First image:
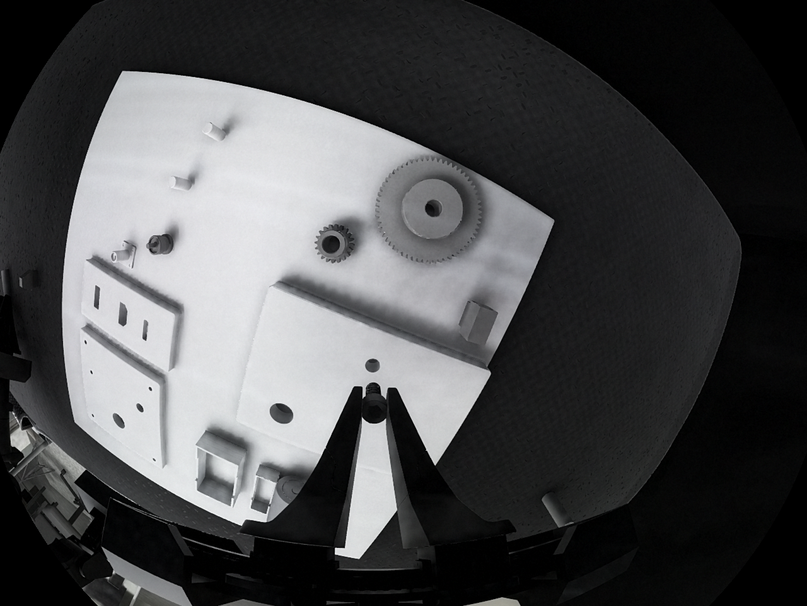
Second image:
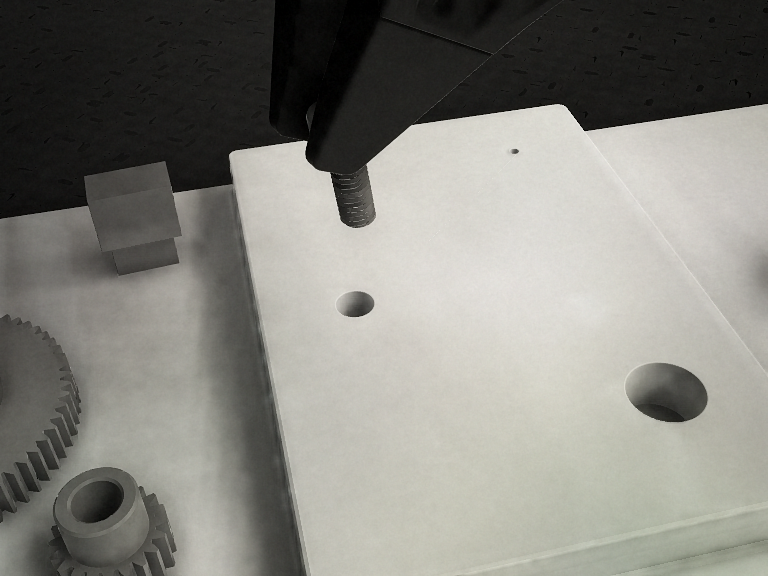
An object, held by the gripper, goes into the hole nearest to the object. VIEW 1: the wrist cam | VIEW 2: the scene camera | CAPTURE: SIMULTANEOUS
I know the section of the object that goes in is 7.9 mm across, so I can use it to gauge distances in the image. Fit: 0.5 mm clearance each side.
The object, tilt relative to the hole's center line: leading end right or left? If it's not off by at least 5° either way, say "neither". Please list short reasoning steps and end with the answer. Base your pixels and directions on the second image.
Leading end at (358, 216)
10 mm back along its center line: (351, 181)
If it were straight, that would be at (356, 179)
The difference has a component of 5.4 px left
At about 4.68 px/mm, that's 5.4 / 4.68 = 1.2 mm
Its back end leans asin(1.2 / 10) = 7° that way, so its leading end points right
Final answer: right

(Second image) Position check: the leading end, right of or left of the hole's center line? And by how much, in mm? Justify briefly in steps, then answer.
Leading end at (358, 216), hole at (354, 303)
Gap along the axis ≈ 24.6 mm
Pushed straight in, it lands at (362, 299)
Its miss has a component of 8.2 px right
Scale that way ≈ 4.2 px/mm
Offset = 8.2 / 4.2 = 2.0 mm
Final answer: 2.0 mm right

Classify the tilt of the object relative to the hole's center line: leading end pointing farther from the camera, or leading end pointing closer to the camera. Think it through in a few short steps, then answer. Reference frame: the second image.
If it were straight, the object would be seen about 53° from end-on
It's seen about 50° from end-on
Its back end leans 53 - 50 = 3° closer to the camera, so its leading end points farther from the camera
Final answer: farther
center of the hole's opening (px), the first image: (372, 365)
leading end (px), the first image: (373, 388)
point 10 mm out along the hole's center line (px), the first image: (372, 372)
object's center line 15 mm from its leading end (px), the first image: (373, 400)
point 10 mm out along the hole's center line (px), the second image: (352, 271)
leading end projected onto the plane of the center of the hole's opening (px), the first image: (372, 369)

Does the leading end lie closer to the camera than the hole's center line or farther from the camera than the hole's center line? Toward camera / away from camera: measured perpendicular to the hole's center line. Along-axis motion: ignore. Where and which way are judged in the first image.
farther
